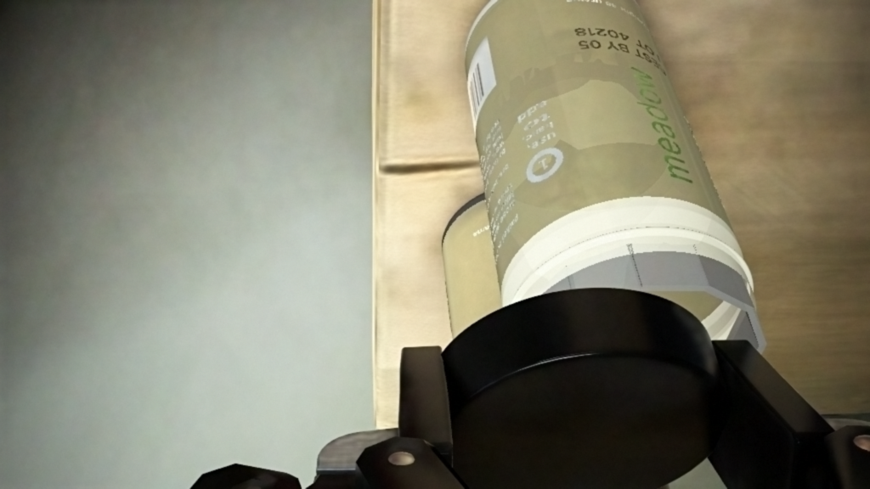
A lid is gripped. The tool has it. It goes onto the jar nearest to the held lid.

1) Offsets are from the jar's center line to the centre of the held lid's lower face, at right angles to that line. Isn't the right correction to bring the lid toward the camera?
No

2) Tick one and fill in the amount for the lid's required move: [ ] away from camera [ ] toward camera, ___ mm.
Away from camera, 4.3 mm

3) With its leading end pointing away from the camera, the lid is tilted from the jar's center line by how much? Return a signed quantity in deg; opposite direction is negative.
0
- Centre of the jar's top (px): (642, 364)
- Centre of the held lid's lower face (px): (570, 378)
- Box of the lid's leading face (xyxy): [429, 286, 712, 452]
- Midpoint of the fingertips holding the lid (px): (568, 387)
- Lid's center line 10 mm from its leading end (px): (580, 426)
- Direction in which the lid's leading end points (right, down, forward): [-0.07, -0.72, 0.69]
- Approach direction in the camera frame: [-0.08, -0.72, 0.69]
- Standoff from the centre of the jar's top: 2.4 mm
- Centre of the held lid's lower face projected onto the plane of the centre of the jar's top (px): (567, 367)
